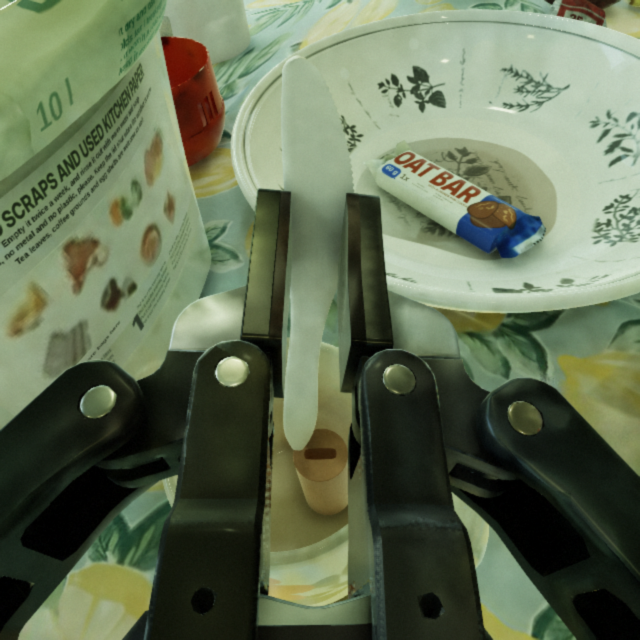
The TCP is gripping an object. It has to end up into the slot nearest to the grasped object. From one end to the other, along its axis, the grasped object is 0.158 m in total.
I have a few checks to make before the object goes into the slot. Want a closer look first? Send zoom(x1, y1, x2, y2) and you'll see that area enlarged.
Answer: zoom(220, 360, 360, 500)
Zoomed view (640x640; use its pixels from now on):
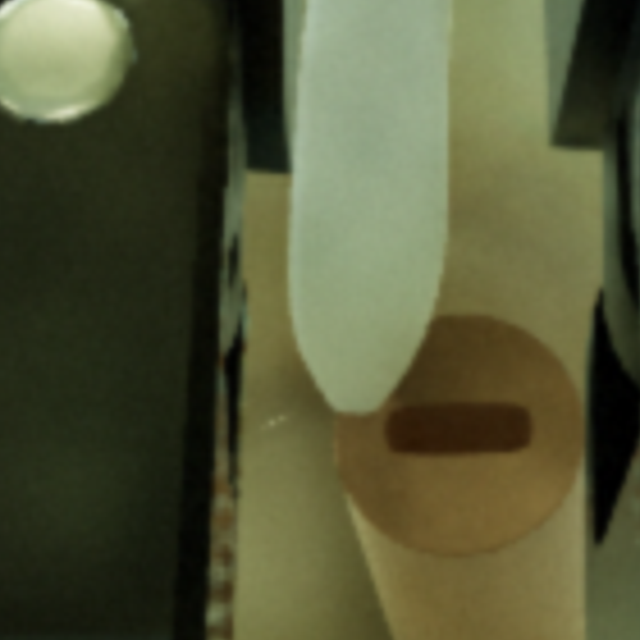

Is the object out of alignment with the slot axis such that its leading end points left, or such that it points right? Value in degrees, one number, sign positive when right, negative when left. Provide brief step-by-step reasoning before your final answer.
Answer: Leading end at [355, 406]
50 mm back along its center line: [373, 134]
If it were straight, that would be at [274, 136]
The difference has a component of 95.7 px right
At about 13.63 px/mm, that's 95.7 / 13.63 = 7.0 mm
Its tail end leans asin(7.0 / 50) = 8° that way, so its leading end points left
Final answer: -8

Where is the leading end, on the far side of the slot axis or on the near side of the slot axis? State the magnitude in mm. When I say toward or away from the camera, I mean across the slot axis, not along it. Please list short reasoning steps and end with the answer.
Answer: Leading end at [355, 406], slot at [458, 429]
Gap along the axis ≈ 4.4 mm
Pushed straight in, it lands at [360, 425]
Its miss has a component of 29.9 px to the far side
Scale that way ≈ 10.25 px/mm
Offset = 29.9 / 10.25 = 2.9 mm
Final answer: far side, 2.9 mm

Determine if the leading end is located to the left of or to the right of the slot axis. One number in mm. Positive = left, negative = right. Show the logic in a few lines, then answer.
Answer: Leading end at [355, 406], slot at [458, 429]
Gap along the axis ≈ 4.4 mm
Pushed straight in, it lands at [360, 425]
Its miss has a component of 93.9 px left
Scale that way ≈ 10.83 px/mm
Offset = 93.9 / 10.83 = 8.7 mm
Final answer: +8.7
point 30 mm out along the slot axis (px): [428, 286]
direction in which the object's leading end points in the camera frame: [-0.06, 0.61, 0.79]
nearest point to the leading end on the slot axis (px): [454, 410]
